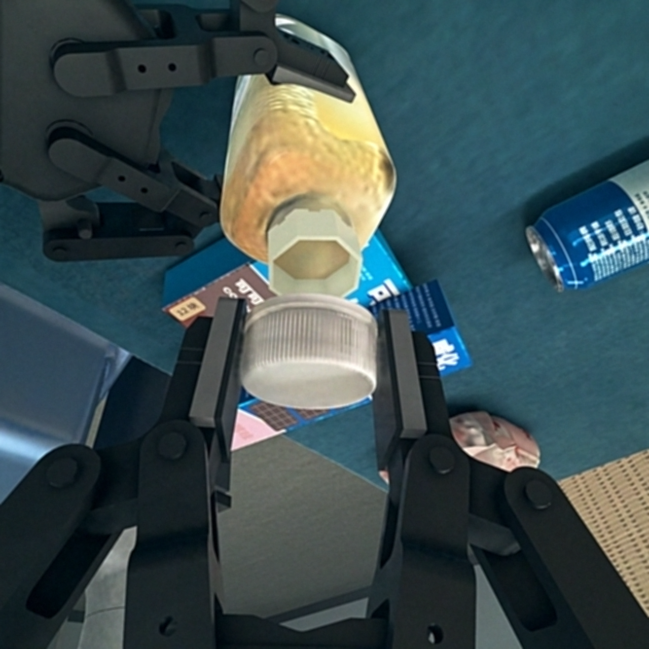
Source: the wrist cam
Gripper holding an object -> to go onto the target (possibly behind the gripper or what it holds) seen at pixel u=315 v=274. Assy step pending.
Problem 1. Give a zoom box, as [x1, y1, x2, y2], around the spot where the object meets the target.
[230, 170, 500, 440]
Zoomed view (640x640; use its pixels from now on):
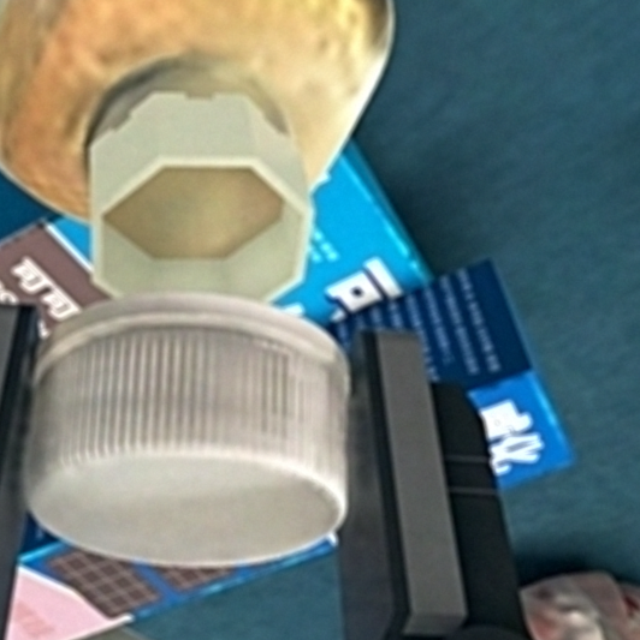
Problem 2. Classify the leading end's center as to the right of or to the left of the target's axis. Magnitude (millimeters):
left, 3 mm
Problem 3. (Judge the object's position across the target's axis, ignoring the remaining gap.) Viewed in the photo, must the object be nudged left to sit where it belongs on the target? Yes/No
No
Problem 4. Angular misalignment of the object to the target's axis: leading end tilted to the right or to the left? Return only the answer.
right
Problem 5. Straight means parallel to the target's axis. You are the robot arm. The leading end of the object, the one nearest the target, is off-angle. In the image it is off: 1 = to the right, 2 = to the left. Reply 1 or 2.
1
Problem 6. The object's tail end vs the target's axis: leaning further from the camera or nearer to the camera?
further
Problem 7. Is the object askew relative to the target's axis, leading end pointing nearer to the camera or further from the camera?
nearer
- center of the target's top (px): (202, 247)
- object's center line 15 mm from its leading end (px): (186, 493)
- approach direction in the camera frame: [-0.10, -0.72, 0.69]
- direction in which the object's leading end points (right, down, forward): [0.02, -0.87, 0.49]
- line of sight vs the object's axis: 61 deg
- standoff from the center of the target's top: 23 mm
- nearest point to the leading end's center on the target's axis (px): (218, 372)
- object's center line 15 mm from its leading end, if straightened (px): (202, 475)
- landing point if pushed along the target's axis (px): (178, 249)
